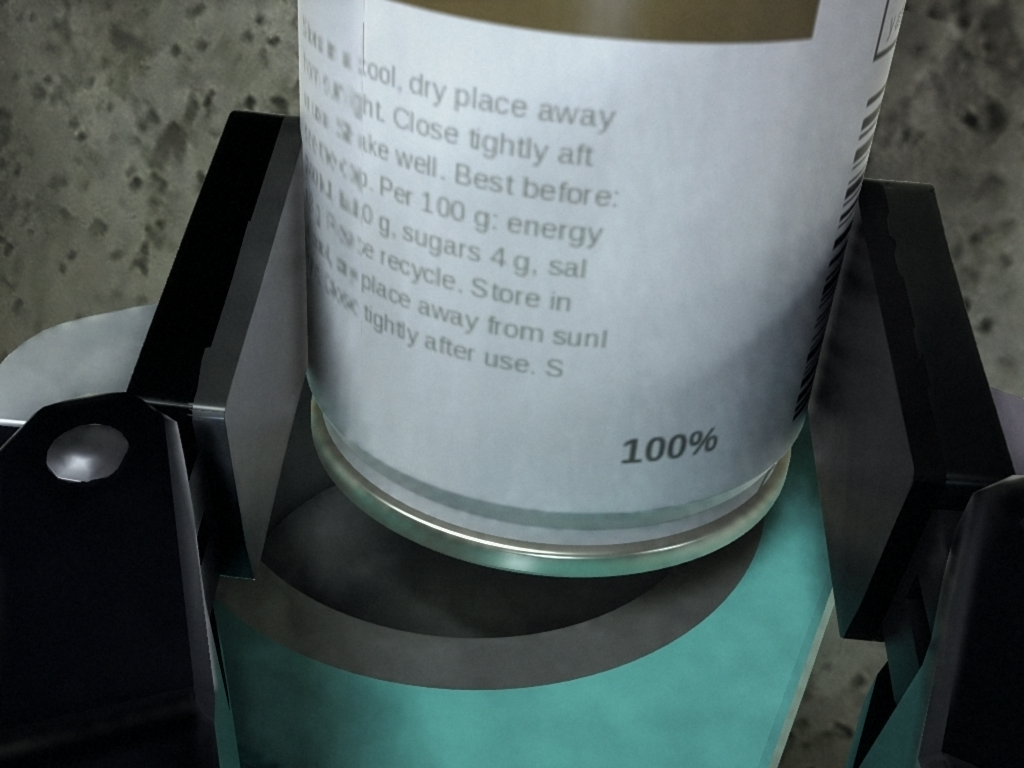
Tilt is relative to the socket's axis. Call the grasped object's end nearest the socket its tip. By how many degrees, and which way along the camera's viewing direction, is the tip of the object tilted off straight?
4° toward the camera

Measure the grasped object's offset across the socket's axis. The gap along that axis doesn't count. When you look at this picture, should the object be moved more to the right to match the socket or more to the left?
left

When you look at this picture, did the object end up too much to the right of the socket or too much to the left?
right

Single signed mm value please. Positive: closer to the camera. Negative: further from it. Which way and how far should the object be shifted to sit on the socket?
-1.1
